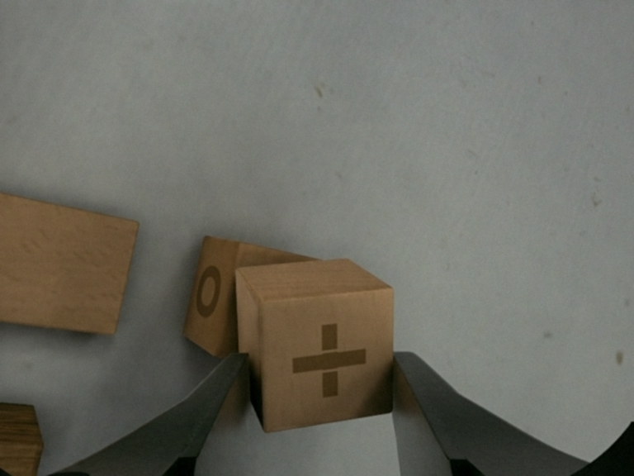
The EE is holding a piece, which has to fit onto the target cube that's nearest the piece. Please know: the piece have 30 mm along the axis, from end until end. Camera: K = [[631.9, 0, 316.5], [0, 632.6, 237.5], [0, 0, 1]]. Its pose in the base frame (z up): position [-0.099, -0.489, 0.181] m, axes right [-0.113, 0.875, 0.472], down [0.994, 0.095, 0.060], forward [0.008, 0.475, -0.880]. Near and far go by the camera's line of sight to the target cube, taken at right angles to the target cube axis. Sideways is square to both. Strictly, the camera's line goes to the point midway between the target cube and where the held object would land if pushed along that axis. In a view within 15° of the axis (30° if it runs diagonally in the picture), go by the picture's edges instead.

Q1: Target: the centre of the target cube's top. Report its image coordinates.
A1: [279, 308]
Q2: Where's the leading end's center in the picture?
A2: [294, 317]
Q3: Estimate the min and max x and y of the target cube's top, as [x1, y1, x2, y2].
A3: [213, 240, 339, 371]
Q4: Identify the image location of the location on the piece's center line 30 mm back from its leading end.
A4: [330, 360]
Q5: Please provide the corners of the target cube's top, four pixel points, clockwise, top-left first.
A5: [239, 240], [339, 263], [316, 371], [213, 358]
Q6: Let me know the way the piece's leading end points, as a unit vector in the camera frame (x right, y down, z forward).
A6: [-0.29, -0.19, 0.94]
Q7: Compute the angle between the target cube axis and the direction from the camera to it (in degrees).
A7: 26.6°
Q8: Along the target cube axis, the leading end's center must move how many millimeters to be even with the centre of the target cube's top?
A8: 5.3 mm
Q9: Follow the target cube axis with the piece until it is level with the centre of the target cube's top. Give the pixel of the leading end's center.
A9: [285, 314]
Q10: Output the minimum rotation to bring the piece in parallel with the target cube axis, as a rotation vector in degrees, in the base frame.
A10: [-10, -8, 0]
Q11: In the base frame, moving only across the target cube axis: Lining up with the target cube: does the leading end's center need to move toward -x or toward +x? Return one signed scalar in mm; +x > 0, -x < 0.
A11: -1.5
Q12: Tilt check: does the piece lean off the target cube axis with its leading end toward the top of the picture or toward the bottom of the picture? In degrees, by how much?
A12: up, 11.0°
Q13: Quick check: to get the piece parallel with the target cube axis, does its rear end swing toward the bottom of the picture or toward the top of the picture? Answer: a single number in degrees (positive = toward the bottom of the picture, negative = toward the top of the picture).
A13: -11.0
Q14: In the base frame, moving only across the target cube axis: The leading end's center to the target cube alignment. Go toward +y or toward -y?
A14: -y
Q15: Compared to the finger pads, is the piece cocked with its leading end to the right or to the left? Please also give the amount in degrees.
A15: left, 16.8°
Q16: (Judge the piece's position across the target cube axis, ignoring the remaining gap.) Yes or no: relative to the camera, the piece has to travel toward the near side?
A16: Yes
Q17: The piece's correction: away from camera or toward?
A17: Toward the camera.
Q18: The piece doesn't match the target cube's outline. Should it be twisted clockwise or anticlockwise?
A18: clockwise
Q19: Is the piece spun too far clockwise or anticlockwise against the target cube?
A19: anticlockwise
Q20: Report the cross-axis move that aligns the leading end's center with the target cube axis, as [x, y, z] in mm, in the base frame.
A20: [-1.5, -2.1, 0.0]
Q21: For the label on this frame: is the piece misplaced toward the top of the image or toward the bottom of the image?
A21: Bottom
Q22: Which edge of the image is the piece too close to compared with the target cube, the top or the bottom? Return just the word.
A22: bottom
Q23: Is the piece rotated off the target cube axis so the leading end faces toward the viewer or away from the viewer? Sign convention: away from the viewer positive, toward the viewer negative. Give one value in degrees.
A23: 7.6
